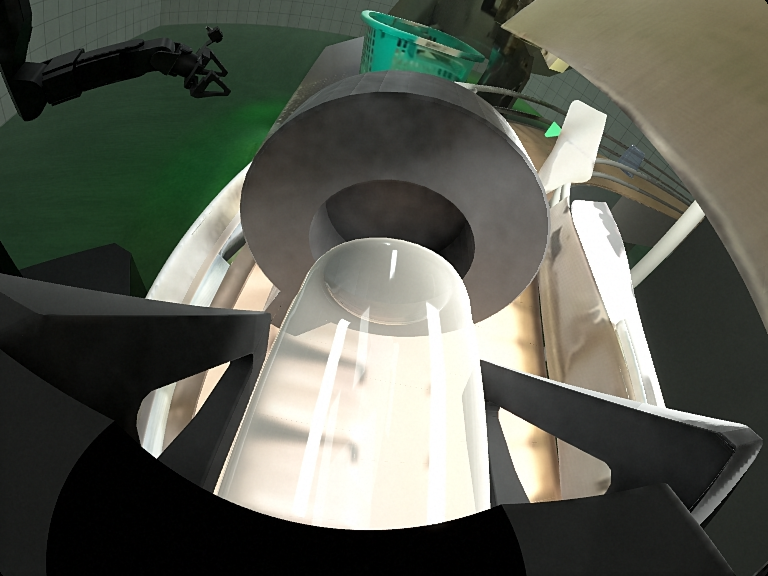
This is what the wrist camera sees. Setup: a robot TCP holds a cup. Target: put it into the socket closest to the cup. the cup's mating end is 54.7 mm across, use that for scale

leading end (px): (387, 287)
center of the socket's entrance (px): (390, 252)
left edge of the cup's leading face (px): (315, 277)
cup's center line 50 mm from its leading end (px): (363, 450)
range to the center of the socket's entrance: 11.4 cm
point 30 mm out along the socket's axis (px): (381, 324)
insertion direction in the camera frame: [0.10, -0.76, 0.65]
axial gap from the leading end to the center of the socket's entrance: 16 mm
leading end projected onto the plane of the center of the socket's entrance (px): (392, 252)
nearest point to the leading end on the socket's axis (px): (386, 287)
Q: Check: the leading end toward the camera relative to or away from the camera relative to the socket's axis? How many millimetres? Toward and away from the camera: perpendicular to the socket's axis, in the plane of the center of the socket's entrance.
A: 0 mm
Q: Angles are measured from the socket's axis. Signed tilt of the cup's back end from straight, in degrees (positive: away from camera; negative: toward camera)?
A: +3.3°
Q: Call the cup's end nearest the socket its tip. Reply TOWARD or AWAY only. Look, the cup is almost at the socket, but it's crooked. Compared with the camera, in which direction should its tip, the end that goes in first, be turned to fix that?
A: AWAY
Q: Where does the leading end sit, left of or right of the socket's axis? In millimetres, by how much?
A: 0 mm
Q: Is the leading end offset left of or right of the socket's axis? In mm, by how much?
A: 0 mm
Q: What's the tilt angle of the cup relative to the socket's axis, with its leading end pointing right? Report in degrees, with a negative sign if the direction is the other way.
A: 0.9
